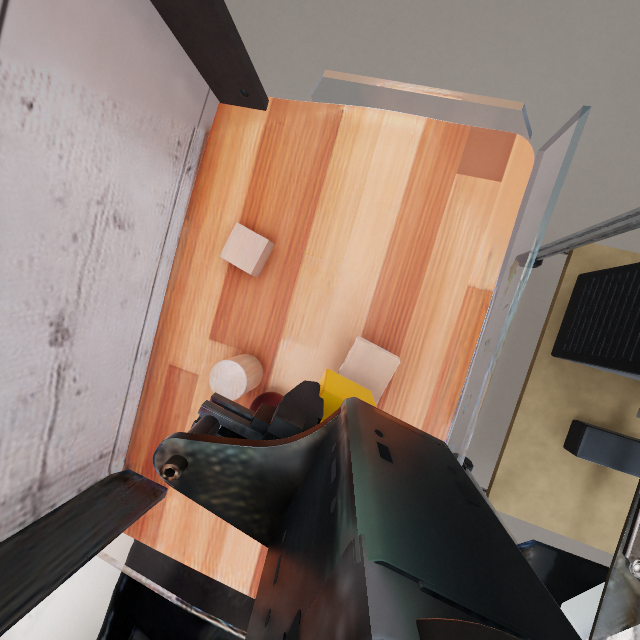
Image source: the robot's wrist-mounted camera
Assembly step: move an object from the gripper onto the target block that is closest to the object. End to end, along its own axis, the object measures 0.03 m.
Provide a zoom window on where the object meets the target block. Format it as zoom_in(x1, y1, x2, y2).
zoom_in(240, 280, 460, 500)
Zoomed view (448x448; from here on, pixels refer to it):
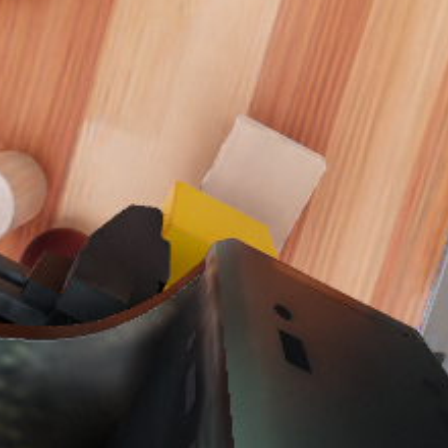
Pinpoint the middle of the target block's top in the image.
[233, 230]
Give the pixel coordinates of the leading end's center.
[196, 247]
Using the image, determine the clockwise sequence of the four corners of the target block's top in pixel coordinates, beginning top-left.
[238, 116], [328, 165], [229, 343], [144, 292]
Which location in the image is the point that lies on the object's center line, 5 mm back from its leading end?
[196, 256]
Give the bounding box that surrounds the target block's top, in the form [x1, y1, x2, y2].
[144, 116, 328, 343]
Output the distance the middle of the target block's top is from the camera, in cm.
16.7 cm
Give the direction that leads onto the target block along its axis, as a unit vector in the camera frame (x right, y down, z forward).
[0.17, -0.01, 0.99]
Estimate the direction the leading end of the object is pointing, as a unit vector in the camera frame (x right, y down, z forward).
[0.06, -0.14, 0.99]
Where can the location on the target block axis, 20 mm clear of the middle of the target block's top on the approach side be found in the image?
[230, 252]
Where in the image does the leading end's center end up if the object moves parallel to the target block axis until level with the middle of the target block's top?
[202, 231]
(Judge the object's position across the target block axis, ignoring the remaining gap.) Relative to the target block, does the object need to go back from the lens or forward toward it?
Forward toward the lens, 3 mm.
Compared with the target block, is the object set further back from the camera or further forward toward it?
Further back
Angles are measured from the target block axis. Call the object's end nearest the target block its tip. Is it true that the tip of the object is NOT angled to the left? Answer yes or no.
no
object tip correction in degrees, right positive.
8
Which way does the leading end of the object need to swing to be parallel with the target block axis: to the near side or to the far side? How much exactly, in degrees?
6 degrees to the far side
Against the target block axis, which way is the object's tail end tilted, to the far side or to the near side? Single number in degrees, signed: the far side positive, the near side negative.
+6
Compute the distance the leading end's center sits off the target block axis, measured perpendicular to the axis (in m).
0.009
